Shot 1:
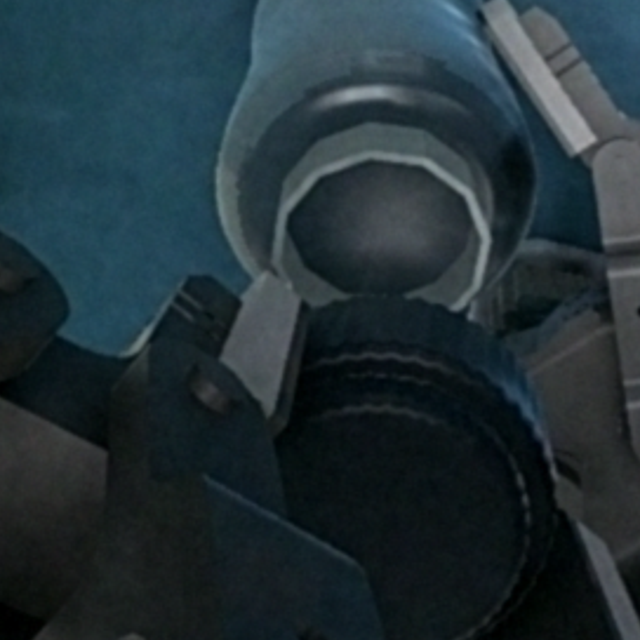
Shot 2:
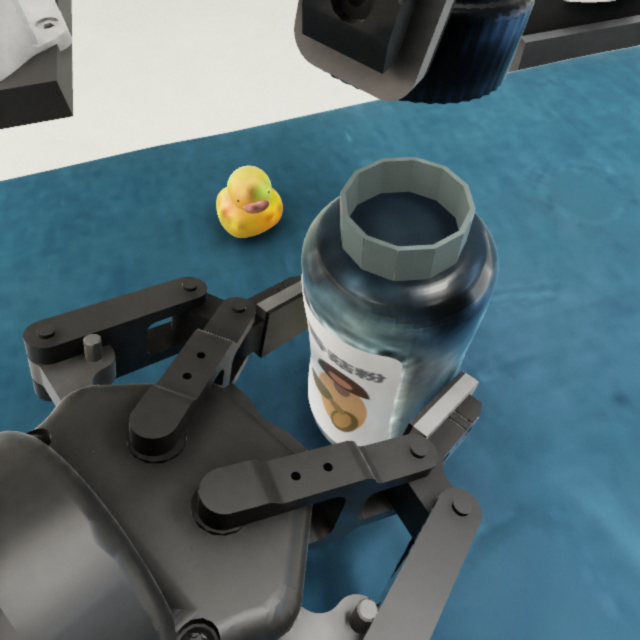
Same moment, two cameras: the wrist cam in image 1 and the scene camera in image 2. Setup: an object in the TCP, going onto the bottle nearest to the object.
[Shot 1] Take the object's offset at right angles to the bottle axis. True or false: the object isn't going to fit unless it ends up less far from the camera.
True

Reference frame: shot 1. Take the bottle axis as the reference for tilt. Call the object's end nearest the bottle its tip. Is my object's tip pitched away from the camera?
Yes.

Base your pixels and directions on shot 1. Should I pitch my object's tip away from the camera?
No.

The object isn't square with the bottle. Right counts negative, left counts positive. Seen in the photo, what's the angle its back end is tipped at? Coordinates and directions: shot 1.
5°

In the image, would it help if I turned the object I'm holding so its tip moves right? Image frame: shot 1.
No
